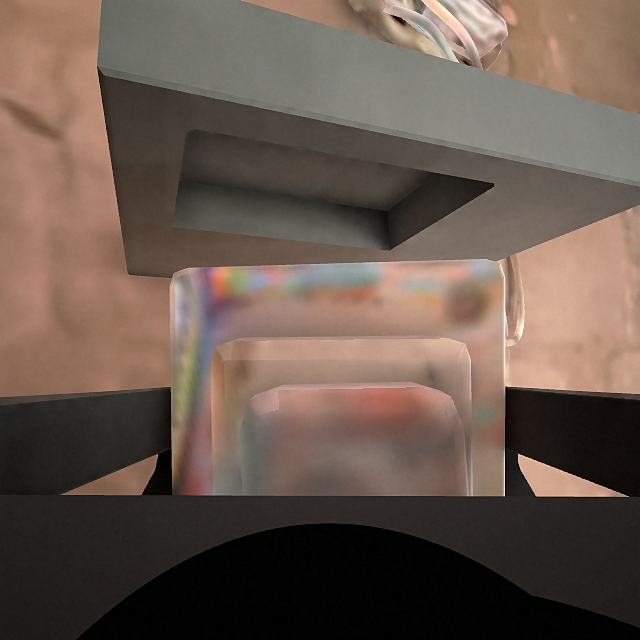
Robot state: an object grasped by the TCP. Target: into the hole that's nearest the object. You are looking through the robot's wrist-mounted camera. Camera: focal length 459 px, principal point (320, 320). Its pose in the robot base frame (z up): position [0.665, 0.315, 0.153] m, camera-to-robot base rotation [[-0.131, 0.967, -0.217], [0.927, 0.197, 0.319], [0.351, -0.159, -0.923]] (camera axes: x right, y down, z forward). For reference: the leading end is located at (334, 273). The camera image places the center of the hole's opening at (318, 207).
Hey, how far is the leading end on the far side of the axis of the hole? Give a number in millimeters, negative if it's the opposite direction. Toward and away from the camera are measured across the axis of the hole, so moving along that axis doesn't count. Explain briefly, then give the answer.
Leading end at (334, 273), hole at (318, 207)
Gap along the axis ≈ 14.1 mm
Pushed straight in, it lands at (332, 207)
Its miss has a component of 0.2 px nearer to the camera
Scale that way ≈ 1.96 px/mm
Offset = 0.2 / 1.96 = 0.1 mm
=> -0.1
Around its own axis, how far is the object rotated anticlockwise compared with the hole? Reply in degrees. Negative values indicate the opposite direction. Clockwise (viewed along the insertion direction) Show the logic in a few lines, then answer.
Across its leading end, its midline runs from (204, 278) to (466, 268)
Matched to the hole, that would run from (199, 273) to (444, 273)
So it's rolled about 22° anticlockwise
=> 22
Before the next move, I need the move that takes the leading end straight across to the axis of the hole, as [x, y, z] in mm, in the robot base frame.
[0.4, -2.6, -1.2]
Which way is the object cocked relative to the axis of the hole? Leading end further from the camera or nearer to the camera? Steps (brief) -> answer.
If it were straight, the object would be seen about 75° from end-on
It's seen about 85° from end-on
Its tail end leans 85 - 75 = 10° further from the camera, so its leading end points nearer to the camera
=> Nearer
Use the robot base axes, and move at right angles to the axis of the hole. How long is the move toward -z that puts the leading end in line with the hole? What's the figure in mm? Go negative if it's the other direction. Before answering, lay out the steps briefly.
Move to the right ≈ -2.9 mm, along [-0.14, 0.92, 0.37]
Move further from the camera ≈ 0.1 mm, along [-0.06, 0.36, -0.93]
z: -2.9 × 0.37 + 0.1 × -0.93 = -1.2 mm
=> 1.2
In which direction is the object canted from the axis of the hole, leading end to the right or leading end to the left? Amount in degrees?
1° left
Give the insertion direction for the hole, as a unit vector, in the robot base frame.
[-0.99, -0.15, 0.00]
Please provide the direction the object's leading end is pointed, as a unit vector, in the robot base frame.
[-0.96, -0.23, 0.15]
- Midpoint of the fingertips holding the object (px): (335, 414)
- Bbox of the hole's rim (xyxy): [172, 127, 498, 250]
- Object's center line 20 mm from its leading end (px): (337, 372)
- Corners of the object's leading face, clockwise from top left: (169, 267), (503, 255), (442, 277), (226, 285)
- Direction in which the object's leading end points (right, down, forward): [-0.03, -1.00, -0.01]
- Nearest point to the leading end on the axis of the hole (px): (319, 273)
